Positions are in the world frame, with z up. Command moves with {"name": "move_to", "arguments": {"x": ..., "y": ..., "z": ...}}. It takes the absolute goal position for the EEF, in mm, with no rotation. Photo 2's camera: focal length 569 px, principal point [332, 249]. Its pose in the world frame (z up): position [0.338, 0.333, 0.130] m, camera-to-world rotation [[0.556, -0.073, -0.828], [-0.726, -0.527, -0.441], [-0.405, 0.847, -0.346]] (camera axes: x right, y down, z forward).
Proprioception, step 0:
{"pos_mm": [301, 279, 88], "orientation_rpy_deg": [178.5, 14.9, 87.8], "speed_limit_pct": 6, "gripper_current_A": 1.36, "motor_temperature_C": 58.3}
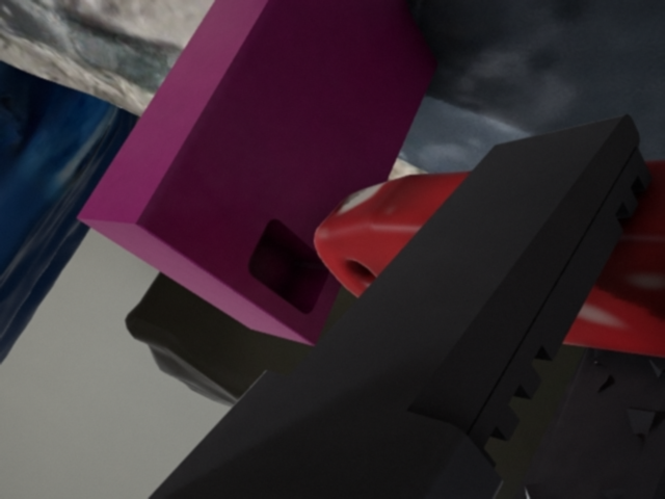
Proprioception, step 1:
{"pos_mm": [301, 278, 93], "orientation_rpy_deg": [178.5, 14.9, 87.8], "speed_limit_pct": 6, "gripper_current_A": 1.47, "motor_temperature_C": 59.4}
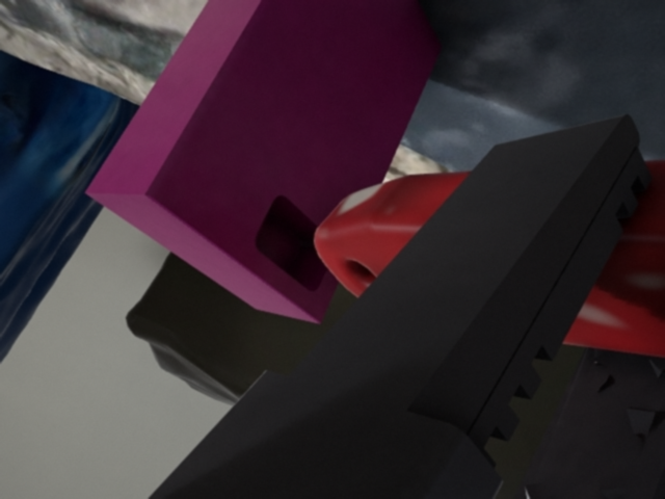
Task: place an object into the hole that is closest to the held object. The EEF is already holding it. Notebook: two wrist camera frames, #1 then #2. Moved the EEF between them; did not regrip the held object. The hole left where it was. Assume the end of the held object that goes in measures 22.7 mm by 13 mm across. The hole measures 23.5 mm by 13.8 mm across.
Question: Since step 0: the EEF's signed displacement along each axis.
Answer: [0, -1, 5]
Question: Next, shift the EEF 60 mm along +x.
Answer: {"name": "move_to", "arguments": {"x": 361, "y": 278, "z": 93}}
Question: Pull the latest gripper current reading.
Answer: 1.47 A
